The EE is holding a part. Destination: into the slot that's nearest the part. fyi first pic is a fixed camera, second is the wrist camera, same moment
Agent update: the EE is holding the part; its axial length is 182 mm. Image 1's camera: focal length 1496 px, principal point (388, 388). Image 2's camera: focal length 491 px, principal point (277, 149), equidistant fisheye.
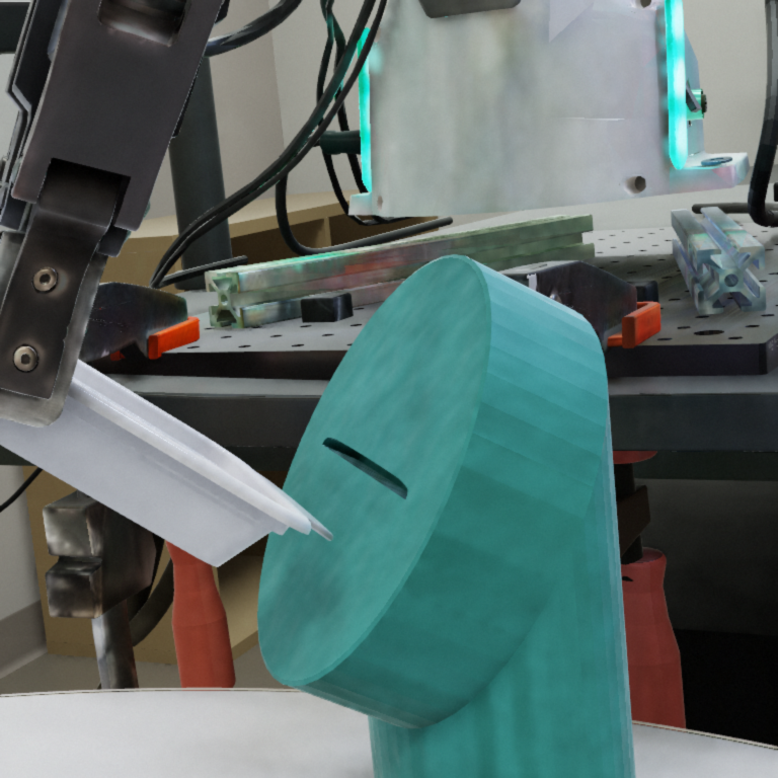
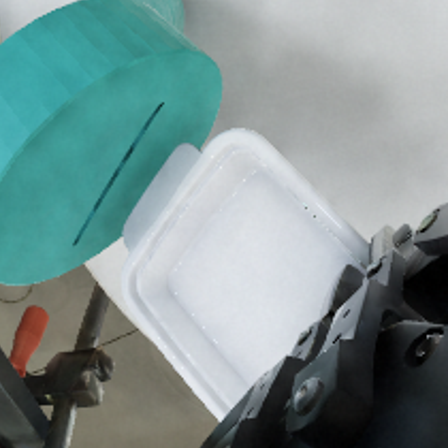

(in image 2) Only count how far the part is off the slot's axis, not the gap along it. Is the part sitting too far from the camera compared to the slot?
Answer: Yes
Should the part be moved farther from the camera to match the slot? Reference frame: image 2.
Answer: No
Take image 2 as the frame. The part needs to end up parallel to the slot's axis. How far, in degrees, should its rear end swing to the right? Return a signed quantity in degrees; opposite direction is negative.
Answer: 5
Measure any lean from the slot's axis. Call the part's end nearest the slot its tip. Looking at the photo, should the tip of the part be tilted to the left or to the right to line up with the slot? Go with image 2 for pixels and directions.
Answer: To the left.
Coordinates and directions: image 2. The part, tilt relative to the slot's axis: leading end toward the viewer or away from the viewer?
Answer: away
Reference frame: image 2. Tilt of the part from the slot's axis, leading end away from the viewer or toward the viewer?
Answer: away
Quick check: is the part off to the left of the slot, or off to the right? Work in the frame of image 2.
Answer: It's off to the right.
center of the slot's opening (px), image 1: (362, 463)
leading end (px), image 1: (312, 519)
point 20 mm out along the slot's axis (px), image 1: (296, 434)
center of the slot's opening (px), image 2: (111, 181)
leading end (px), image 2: (148, 186)
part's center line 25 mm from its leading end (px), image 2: (184, 229)
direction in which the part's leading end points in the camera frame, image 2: [-0.66, -0.66, 0.35]
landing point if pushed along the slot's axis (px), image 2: (139, 176)
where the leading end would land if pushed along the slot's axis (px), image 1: (332, 527)
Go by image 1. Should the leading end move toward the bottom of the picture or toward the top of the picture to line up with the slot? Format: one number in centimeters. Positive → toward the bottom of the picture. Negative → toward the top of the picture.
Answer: -1.89
